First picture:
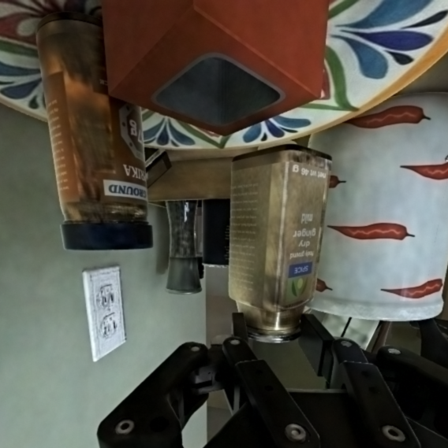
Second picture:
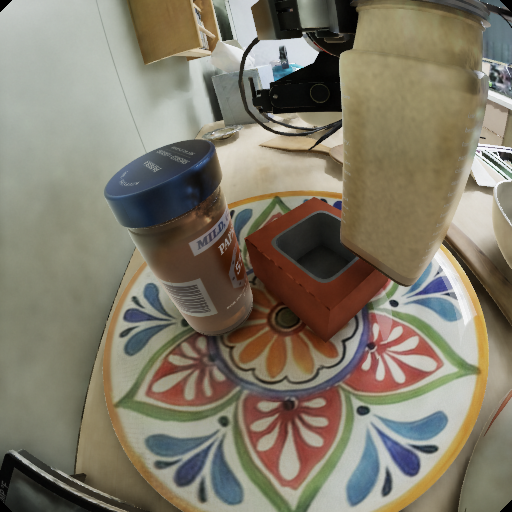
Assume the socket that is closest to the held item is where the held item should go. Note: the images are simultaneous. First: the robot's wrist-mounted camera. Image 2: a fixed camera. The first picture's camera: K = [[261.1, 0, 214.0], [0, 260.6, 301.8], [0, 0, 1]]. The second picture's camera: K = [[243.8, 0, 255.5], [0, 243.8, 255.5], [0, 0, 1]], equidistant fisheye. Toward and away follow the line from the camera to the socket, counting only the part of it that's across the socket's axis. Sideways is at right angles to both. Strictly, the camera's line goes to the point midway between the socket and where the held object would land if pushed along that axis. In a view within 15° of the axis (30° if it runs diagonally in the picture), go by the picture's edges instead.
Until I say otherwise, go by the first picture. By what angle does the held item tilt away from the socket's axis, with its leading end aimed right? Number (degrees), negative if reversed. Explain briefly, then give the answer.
Leading end at (281,156)
50 mm back along its center line: (274,247)
If it were straight, that would be at (275,248)
The difference has a component of 1.2 px left
At about 1.68 px/mm, that's 1.2 / 1.68 = 0.7 mm
Its rear end leans asin(0.7 / 50) = 1° that way, so its leading end points right
Answer: 1

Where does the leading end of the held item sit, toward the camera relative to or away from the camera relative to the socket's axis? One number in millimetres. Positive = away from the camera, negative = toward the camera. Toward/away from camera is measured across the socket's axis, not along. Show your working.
The first picture: leading end at (281,156), socket at (217,98)
The second picture: leading end at (393,241), socket at (322,241)
Let g be the gap along the axis, d the offset away from the first picture's camera, and s the offset to the right in the first picture
s ≈ 33.3 mm
In the first picture it looks 25.3 mm out along the axis: 0.91 g + 0.41 d - 0.05 s = 25.3
In the second picture it looks 0.7 mm out along the axis: 0.73 g - 0.67 d + 0.08 s = 0.7
Solving: g = 19.0 mm, d = 23.6 mm
Answer: 23.6

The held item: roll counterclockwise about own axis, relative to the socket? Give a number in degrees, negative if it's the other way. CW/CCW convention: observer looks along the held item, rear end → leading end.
1

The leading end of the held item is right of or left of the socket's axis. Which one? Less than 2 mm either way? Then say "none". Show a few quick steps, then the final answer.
Leading end at (281,156), socket at (217,98)
Gap along the axis ≈ 19.0 mm
Pushed straight in, it lands at (283,117)
Its miss has a component of 67.0 px right
Scale that way ≈ 2.01 px/mm
Offset = 67.0 / 2.01 = 33.3 mm
Answer: right

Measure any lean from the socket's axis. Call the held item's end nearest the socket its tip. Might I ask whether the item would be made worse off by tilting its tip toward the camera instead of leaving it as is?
Yes

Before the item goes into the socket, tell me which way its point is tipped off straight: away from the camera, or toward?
Toward
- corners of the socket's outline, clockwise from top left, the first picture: (150,100), (212,50), (286,96), (219,127)
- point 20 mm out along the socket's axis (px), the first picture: (217,146)
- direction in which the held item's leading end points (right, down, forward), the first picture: [0.01, -0.95, -0.30]
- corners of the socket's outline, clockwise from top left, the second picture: (270,241), (320,209), (374,240), (324,283)
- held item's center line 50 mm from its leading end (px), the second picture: (414,146)
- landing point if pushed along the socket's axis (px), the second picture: (385,267)

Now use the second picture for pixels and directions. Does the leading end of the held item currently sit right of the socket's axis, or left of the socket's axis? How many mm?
right, 38.6 mm

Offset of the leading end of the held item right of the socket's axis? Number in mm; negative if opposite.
38.6
